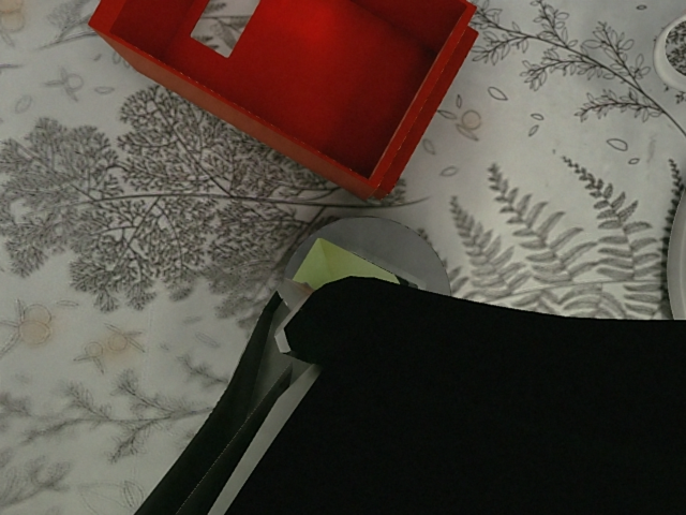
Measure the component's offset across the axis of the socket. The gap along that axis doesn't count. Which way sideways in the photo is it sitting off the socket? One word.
left
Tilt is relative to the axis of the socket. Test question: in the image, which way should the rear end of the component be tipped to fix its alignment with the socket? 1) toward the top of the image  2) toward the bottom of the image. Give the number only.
1
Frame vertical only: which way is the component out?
Toward the top
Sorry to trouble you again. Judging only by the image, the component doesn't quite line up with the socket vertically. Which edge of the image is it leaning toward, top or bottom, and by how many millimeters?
Top, 6 mm
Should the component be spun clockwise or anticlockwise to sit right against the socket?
anticlockwise
